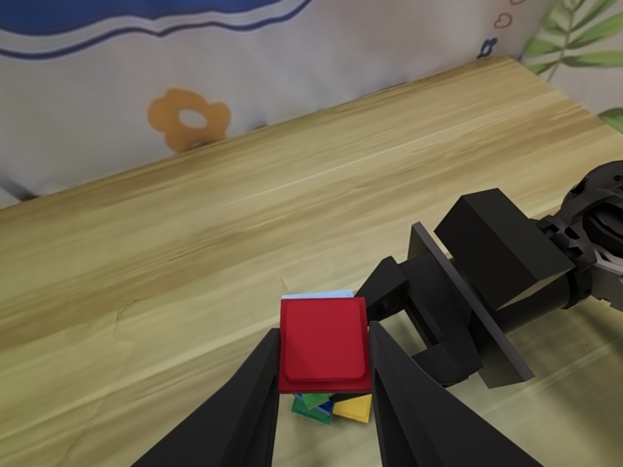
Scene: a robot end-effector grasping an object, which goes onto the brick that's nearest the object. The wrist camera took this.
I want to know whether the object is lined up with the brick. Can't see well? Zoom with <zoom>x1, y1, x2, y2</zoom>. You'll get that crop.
<zoom>220, 257, 430, 467</zoom>
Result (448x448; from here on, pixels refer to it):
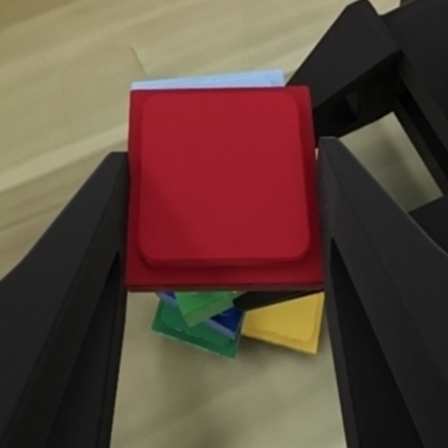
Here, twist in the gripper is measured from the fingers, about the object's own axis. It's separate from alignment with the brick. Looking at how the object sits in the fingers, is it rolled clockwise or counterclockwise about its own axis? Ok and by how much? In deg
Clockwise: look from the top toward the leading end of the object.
Counterclockwise, 1 deg
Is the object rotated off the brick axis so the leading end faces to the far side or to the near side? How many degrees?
0 deg
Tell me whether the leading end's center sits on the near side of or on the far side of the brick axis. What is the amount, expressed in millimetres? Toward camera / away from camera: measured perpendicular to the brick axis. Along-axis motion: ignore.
Near side, 10.1 mm
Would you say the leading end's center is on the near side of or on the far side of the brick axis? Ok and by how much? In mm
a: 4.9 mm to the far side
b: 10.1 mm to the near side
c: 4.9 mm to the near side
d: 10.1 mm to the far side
b
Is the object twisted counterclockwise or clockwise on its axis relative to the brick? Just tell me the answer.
Clockwise
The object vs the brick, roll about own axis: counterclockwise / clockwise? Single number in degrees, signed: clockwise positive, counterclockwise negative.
4
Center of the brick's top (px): (213, 143)
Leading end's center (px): (222, 192)
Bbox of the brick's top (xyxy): [140, 71, 294, 224]
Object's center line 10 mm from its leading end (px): (221, 177)
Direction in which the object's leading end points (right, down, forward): [0.03, 0.54, 0.84]
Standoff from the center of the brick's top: 4.2 mm
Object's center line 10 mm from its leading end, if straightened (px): (221, 176)
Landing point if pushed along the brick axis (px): (222, 197)
